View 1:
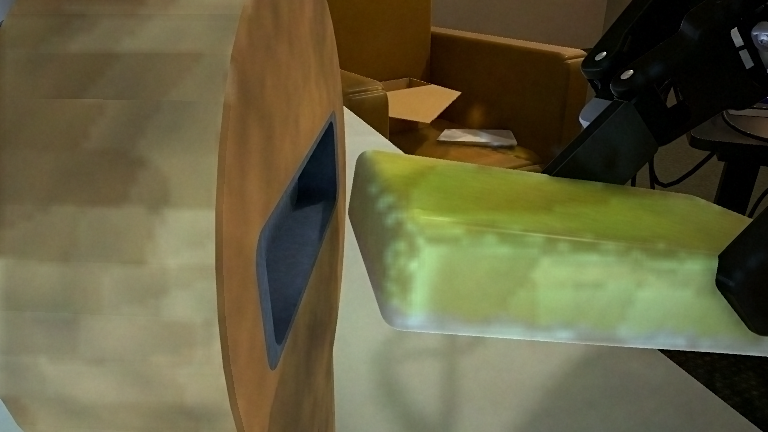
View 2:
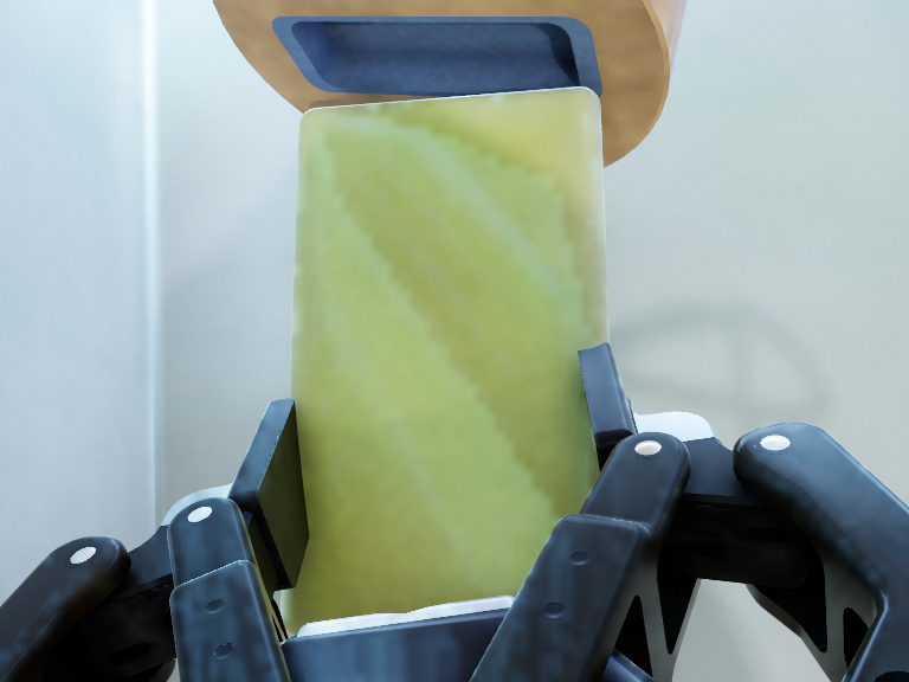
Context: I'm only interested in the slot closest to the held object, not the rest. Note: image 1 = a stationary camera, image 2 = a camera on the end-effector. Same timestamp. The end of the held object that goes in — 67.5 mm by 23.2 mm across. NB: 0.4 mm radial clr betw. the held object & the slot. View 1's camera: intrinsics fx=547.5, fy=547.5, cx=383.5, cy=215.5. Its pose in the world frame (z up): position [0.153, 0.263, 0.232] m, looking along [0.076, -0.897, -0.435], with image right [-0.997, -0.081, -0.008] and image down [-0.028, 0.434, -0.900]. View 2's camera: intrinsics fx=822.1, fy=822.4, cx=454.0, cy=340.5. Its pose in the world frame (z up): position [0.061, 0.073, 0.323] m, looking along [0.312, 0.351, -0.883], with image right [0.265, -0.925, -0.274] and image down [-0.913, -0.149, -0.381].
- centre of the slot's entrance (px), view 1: [310, 212]
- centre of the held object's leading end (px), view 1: [365, 220]
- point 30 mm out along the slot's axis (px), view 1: [445, 216]
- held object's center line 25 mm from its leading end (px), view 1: [464, 231]
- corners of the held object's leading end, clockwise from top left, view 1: [356, 149], [400, 224], [379, 328], [345, 217]
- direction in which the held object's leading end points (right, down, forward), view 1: [-0.97, -0.11, -0.21]
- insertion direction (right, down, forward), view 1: [-1.00, -0.03, 0.08]
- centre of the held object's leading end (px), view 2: [451, 114]
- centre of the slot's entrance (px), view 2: [432, 59]
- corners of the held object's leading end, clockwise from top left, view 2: [300, 104], [594, 79], [593, 123], [328, 143]
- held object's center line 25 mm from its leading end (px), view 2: [451, 217]
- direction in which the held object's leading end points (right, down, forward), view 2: [0.00, -0.98, 0.20]
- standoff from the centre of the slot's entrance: 11 mm
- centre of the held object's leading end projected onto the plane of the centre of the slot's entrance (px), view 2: [464, 74]
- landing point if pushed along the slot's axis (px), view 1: [317, 218]

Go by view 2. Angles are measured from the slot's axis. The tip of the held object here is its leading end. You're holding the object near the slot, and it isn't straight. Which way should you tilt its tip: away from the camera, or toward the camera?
away

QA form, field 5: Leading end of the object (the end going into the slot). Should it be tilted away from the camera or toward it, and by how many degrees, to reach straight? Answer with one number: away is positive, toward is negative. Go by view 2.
4°

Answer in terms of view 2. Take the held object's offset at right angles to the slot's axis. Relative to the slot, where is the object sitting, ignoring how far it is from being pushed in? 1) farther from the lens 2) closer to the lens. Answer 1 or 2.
1

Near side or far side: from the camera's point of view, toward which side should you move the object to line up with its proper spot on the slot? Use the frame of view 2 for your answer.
Near side

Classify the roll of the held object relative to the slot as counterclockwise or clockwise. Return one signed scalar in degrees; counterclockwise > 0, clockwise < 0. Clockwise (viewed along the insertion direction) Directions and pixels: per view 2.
-9

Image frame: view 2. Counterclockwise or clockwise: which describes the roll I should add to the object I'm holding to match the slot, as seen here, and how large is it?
Counterclockwise, 9°.

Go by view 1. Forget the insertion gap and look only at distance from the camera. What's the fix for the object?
Move it toward the camera.
